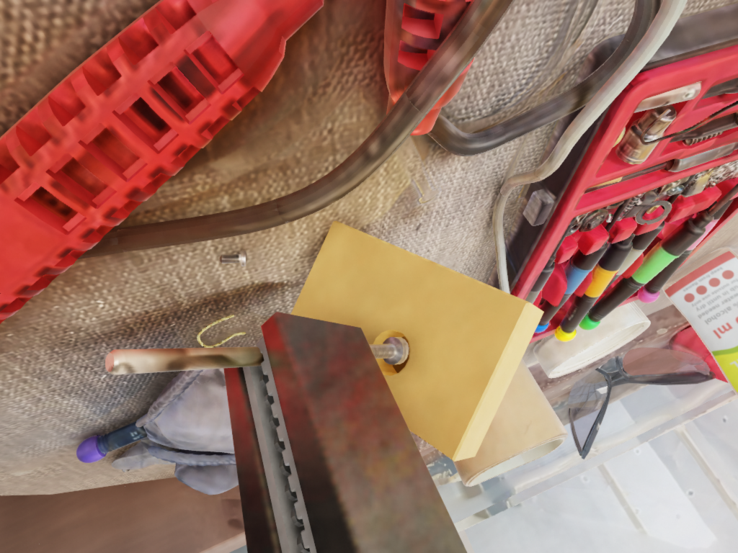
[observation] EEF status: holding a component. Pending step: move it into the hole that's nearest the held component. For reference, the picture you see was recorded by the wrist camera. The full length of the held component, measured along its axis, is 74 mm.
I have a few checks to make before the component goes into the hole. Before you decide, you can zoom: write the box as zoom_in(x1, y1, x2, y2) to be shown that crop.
zoom_in(350, 310, 490, 450)
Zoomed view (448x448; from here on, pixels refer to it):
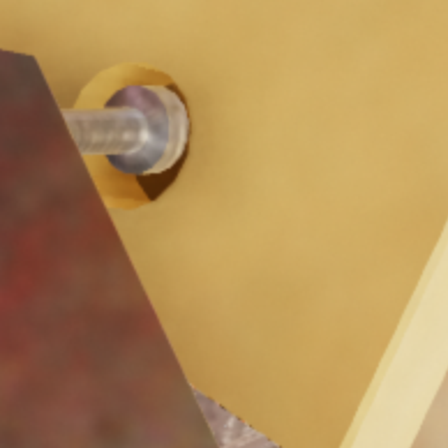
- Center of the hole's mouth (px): [127, 135]
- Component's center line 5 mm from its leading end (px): [123, 130]
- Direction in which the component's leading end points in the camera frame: [0.62, 0.10, 0.78]
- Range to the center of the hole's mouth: 13.7 cm
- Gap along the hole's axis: 6 mm
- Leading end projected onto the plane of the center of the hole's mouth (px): [194, 135]

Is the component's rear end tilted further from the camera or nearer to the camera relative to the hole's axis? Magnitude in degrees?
4 degrees further

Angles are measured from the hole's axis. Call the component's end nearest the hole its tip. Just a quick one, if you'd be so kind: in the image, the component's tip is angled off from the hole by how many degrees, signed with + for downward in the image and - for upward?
-7°

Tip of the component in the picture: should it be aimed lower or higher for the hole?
lower

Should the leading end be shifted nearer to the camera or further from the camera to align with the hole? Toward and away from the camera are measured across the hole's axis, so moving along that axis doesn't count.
Further
